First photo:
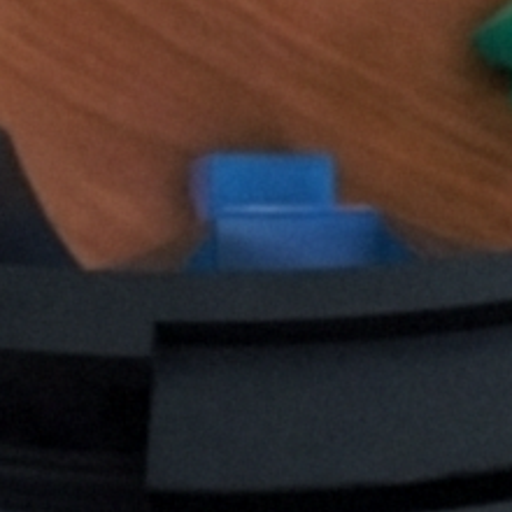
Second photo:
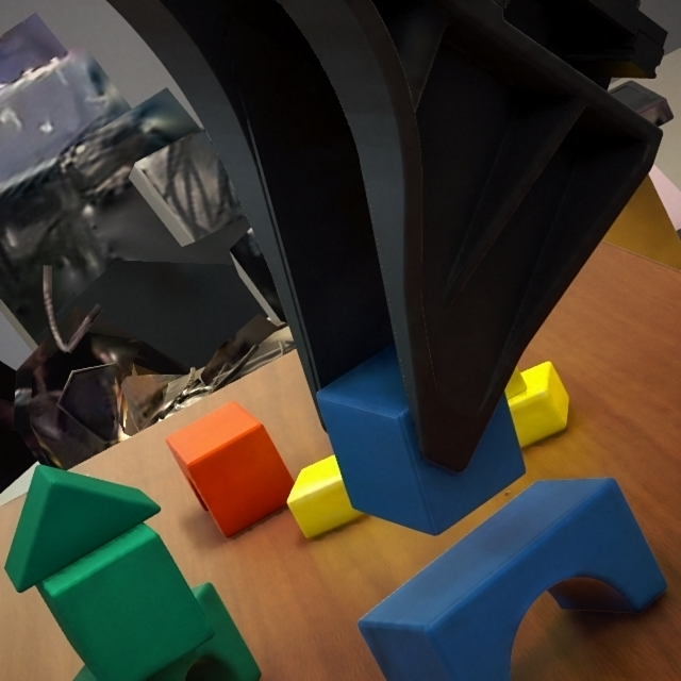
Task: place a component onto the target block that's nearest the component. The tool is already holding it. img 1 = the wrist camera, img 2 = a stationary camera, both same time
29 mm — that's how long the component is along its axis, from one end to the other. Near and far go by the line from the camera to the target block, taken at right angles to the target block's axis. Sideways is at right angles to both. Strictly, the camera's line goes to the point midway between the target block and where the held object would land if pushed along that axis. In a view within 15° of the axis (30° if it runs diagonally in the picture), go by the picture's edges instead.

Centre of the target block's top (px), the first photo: [275, 285]
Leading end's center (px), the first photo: [295, 273]
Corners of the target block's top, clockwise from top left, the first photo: [210, 152], [335, 153], [340, 407], [211, 416]
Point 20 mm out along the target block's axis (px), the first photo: [301, 293]
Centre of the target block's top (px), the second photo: [485, 547]
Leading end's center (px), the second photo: [439, 491]
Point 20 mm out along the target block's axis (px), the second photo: [444, 469]
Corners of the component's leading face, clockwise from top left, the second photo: [349, 509], [441, 447], [530, 472], [436, 539]
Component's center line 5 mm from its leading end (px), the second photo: [433, 471]
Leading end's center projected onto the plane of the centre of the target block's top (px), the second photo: [473, 557]
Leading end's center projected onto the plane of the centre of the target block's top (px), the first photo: [274, 268]
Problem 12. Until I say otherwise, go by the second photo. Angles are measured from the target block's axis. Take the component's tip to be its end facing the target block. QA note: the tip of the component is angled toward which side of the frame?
Left
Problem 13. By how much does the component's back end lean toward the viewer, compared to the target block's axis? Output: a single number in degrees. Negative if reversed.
+12
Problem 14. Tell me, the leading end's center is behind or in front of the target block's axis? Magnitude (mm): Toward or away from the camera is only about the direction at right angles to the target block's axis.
In front, 2.1 mm
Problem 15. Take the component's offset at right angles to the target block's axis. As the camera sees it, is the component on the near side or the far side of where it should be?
the near side
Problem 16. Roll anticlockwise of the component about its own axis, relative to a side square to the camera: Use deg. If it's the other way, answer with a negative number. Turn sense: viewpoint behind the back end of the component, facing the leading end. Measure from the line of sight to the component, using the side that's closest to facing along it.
+35
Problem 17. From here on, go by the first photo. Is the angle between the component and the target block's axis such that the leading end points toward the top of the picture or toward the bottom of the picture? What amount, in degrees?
Up, 7°
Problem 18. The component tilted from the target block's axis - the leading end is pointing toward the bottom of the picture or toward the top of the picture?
Up
